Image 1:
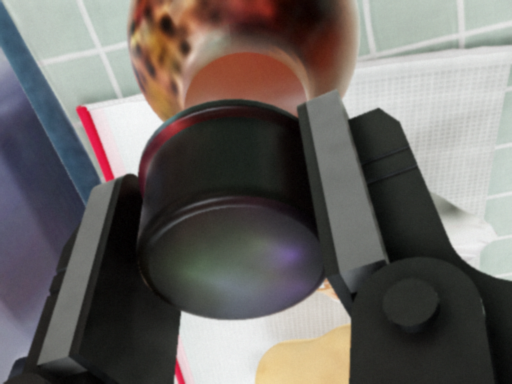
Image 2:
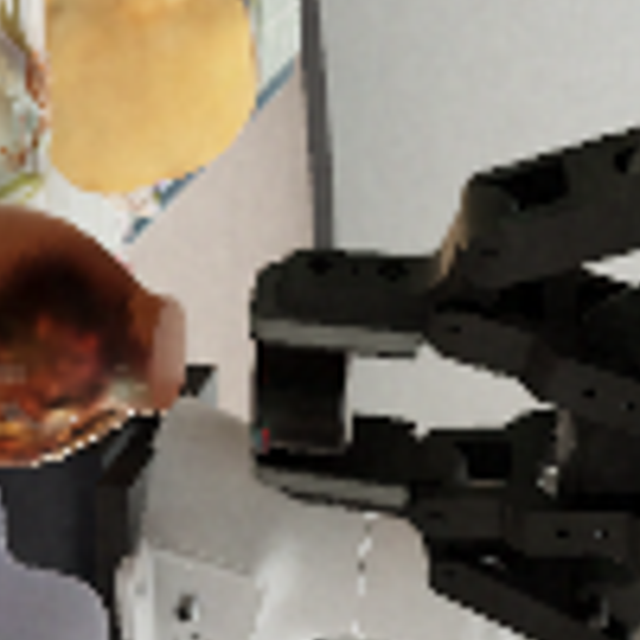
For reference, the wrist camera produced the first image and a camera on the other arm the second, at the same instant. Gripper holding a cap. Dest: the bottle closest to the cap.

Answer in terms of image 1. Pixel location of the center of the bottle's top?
(246, 112)
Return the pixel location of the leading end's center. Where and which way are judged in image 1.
(233, 177)
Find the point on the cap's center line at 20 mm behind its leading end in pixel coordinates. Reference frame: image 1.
(236, 263)
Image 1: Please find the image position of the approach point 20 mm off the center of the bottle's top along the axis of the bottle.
(247, 162)
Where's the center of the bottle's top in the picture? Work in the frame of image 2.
(170, 355)
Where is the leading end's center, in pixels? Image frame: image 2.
(261, 376)
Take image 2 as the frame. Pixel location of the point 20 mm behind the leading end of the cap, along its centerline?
(347, 384)
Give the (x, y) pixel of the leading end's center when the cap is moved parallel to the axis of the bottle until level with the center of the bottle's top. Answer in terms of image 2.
(172, 364)
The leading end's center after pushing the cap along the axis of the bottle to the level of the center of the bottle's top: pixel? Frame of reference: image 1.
(234, 119)
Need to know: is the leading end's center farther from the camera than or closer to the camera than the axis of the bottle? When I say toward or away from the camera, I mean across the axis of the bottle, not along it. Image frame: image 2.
Farther
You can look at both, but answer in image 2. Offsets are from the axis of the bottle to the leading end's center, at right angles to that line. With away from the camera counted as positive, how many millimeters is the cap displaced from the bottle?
2.3 mm
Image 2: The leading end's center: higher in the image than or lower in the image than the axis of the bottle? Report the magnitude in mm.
Lower, 2.1 mm
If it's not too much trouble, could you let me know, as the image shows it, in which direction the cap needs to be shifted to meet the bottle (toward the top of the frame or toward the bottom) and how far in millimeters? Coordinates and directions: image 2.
Toward the top of the frame, 2.1 mm
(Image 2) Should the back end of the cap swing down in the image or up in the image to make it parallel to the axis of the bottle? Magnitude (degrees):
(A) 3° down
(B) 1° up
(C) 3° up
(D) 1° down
A
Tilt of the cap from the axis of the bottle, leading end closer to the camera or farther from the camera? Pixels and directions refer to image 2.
Closer
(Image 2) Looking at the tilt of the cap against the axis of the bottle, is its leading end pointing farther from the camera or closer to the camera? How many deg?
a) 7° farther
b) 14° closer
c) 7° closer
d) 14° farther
c
